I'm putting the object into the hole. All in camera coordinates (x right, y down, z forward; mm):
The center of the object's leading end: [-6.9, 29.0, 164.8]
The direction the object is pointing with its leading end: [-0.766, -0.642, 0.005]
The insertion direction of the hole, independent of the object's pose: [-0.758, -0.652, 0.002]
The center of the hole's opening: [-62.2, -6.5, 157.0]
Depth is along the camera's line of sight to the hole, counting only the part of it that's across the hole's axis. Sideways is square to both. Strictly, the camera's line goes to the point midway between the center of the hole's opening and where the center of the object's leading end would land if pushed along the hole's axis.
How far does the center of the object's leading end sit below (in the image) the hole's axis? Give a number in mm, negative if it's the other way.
-10.4

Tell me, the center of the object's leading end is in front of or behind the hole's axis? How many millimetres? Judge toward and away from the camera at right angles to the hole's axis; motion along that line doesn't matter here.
6.0 mm behind

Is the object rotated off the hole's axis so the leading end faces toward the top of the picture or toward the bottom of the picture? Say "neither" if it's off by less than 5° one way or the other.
neither

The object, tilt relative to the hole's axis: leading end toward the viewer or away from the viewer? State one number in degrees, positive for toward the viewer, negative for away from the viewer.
0
